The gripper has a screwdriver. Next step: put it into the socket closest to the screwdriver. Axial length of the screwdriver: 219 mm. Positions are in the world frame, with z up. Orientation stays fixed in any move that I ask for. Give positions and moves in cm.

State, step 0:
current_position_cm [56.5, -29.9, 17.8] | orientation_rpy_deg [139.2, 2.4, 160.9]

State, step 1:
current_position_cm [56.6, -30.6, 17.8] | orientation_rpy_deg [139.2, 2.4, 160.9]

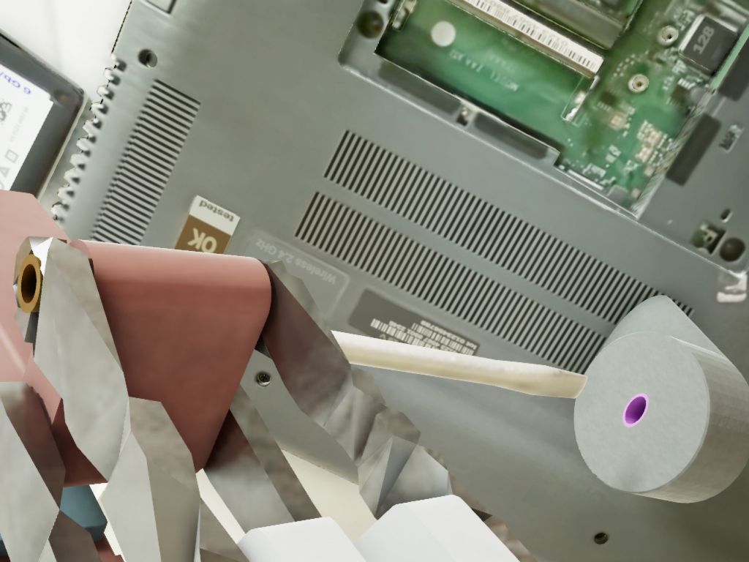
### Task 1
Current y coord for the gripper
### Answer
-30.6
